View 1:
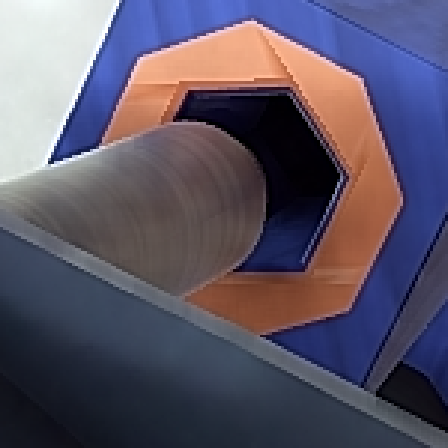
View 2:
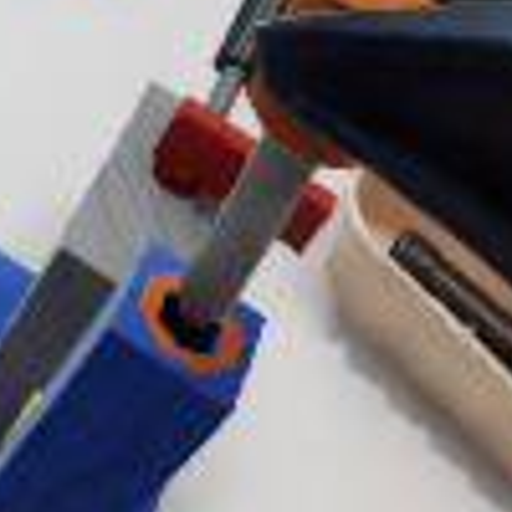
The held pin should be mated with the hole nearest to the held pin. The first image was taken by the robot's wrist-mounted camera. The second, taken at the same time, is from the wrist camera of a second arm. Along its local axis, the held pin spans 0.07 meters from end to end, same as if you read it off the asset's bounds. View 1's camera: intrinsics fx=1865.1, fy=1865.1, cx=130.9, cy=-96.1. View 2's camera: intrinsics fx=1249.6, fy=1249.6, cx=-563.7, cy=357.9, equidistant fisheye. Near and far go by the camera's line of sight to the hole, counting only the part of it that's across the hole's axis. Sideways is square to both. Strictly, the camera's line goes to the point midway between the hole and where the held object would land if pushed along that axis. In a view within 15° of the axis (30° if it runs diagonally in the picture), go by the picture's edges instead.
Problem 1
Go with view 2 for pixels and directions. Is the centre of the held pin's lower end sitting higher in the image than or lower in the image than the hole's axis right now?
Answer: Higher
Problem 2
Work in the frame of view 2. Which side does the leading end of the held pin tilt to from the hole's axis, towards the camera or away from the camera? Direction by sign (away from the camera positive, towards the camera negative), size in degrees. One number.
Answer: 3.0
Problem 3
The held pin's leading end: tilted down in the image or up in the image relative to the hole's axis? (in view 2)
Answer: Down
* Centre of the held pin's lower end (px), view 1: (221, 186)
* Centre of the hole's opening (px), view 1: (243, 180)
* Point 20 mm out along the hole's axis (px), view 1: (143, 242)
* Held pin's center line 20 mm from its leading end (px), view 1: (86, 248)
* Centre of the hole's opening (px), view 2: (192, 321)
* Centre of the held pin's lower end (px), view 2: (194, 312)
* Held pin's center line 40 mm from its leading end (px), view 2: (294, 142)
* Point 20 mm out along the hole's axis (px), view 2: (249, 246)
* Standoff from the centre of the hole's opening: 2 mm
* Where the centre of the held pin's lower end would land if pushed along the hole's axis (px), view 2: (188, 320)
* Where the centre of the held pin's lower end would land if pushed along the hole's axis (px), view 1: (231, 180)
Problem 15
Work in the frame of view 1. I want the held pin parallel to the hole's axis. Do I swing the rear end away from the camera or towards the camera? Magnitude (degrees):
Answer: Towards, 4.3°
